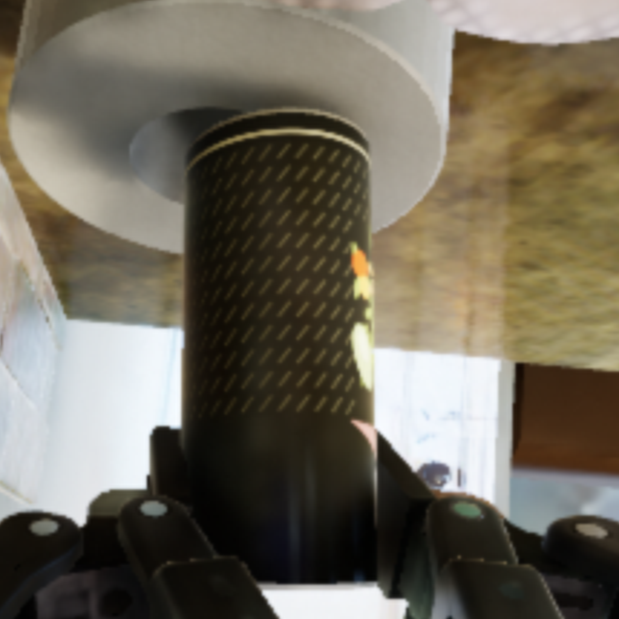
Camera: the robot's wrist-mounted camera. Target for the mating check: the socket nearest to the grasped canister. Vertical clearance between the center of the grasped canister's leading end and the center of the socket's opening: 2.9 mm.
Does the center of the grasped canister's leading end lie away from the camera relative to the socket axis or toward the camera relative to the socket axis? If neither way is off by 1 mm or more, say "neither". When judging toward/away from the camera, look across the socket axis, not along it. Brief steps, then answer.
Leading end at (274,158), socket at (218,165)
Gap along the axis ≈ 2.9 mm
Pushed straight in, it lands at (276,146)
Its miss has a component of 23.1 px toward the camera
Scale that way ≈ 2.61 px/mm
Offset = 23.1 / 2.61 = 8.9 mm
Final answer: toward
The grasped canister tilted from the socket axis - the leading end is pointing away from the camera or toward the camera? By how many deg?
toward, 4 degrees
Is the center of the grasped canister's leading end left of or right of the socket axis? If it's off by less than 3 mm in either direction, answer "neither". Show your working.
Leading end at (274,158), socket at (218,165)
Gap along the axis ≈ 2.9 mm
Pushed straight in, it lands at (276,146)
Its miss has a component of 55.3 px right
Scale that way ≈ 4.47 px/mm
Offset = 55.3 / 4.47 = 12.4 mm
Final answer: right
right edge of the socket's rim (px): (309,172)
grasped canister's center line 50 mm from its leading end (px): (278,384)
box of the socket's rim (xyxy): [129, 107, 309, 211]
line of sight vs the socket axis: 58 degrees
